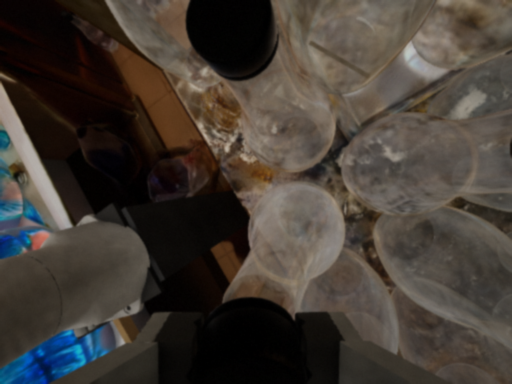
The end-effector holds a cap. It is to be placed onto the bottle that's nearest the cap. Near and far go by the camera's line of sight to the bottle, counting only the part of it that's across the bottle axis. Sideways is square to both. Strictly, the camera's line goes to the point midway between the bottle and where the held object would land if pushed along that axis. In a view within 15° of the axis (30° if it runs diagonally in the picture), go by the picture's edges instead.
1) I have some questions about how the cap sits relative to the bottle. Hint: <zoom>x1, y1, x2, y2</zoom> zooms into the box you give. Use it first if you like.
<zoom>180, 214, 350, 384</zoom>
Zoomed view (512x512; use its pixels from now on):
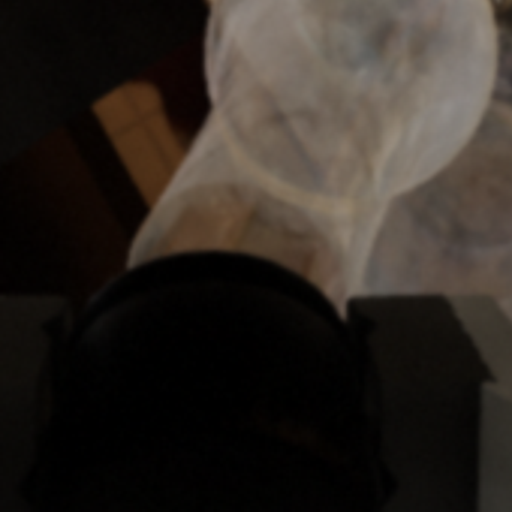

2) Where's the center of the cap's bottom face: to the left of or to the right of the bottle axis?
Right

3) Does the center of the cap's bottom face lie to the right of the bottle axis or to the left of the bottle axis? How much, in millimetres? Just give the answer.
Right, 0.9 mm

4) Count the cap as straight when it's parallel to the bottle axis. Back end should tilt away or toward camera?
toward

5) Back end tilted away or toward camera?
away

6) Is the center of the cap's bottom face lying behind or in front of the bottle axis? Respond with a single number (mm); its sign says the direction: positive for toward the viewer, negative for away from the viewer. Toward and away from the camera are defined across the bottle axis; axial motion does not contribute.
3.3

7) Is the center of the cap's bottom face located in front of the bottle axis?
Yes

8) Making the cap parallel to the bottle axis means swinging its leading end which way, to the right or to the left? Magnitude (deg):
Right, 19 degrees

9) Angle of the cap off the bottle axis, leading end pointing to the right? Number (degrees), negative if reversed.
-19

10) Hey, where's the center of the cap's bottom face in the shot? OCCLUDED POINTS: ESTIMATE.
[209, 365]

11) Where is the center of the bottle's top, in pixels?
[208, 348]

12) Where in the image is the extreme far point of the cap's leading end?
[157, 464]

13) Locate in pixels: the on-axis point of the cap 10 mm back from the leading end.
[209, 456]

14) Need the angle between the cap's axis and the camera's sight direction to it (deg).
47 degrees

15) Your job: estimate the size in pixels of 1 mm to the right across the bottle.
9.0

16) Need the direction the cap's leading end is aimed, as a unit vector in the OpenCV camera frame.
[-0.02, -0.32, 0.95]

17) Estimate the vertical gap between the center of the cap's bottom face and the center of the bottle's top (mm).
7.1 mm

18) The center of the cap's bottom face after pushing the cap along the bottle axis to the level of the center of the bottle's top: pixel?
[225, 328]
